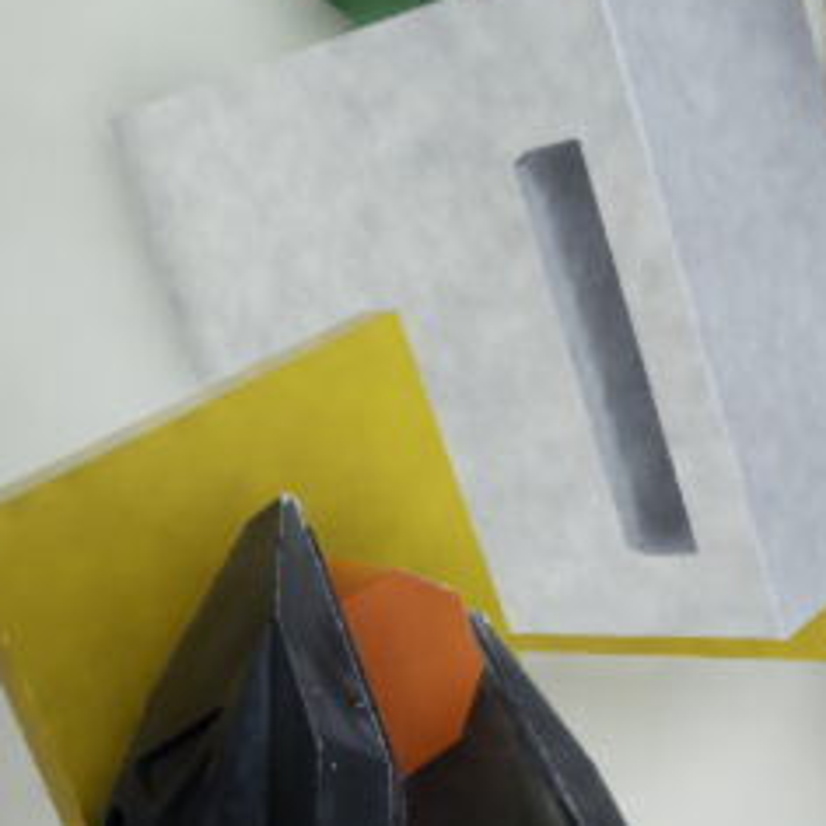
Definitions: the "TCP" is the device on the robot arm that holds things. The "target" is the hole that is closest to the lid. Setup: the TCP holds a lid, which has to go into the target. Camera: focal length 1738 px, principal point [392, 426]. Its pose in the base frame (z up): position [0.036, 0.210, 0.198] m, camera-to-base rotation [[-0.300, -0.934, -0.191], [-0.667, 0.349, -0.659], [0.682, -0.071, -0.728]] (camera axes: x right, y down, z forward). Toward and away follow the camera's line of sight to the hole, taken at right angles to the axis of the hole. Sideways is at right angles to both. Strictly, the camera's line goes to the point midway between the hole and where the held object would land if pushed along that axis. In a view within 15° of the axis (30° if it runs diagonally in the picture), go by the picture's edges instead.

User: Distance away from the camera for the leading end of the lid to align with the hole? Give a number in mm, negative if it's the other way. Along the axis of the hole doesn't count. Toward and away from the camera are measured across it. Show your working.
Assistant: Leading end at [452, 529], hole at [605, 355]
Gap along the axis ≈ 32.4 mm
Pushed straight in, it lands at [643, 414]
Its miss has a component of 3.3 px towards the camera
Scale that way ≈ 6.91 px/mm
Offset = 3.3 / 6.91 = 0.5 mm
Answer: 0.5
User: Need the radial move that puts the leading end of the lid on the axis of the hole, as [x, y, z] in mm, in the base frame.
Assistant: [7.2, 0.0, -2.9]
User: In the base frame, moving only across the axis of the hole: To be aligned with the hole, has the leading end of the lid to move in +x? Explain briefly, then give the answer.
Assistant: Move down in the image ≈ -7.7 mm, along [-0.95, 0.00, 0.31]
Move away from the camera ≈ 0.5 mm, along [-0.31, 0.00, -0.95]
x: -7.7 × -0.95 + 0.5 × -0.31 = 7.2 mm
Answer: Yes
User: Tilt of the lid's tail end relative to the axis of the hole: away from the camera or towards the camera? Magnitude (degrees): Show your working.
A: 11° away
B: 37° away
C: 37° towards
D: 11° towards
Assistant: Leading end at [452, 529]
30 mm back along its center line: [199, 678]
If it were straight, that would be at [227, 666]
The difference has a component of 35.8 px away from the camera
At about 6.21 px/mm, that's 35.8 / 6.21 = 5.8 mm
Its tail end leans asin(5.8 / 30) = 11° that way, so its leading end points towards the camera
Answer: A
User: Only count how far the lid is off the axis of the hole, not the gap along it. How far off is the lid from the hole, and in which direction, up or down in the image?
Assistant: 7.7 mm down
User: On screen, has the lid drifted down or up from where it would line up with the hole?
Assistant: Down
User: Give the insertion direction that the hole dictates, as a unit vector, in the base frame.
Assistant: [0.00, -1.00, 0.00]
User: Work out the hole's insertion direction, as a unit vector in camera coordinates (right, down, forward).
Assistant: [0.67, -0.35, 0.66]
